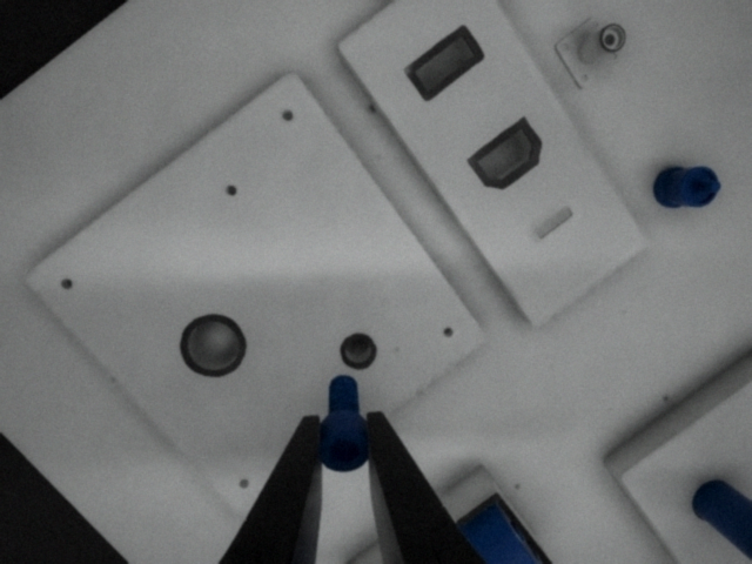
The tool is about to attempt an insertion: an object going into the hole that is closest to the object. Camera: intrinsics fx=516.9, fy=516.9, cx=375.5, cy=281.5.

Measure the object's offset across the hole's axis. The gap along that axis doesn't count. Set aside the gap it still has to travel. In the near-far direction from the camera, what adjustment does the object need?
Move it nearer the camera.
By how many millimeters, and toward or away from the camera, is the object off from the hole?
1.3 mm away from the camera.
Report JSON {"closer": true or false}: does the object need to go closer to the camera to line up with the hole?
{"closer": true}
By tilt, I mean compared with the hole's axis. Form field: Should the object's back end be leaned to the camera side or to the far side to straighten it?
The back end should be leaned 13° to the camera side.
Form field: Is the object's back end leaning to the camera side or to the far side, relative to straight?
The back end leans 13° to the far side.
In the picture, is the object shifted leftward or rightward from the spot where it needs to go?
It's shifted leftward.
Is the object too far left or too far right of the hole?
left
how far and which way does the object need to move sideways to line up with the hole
6.0 mm right
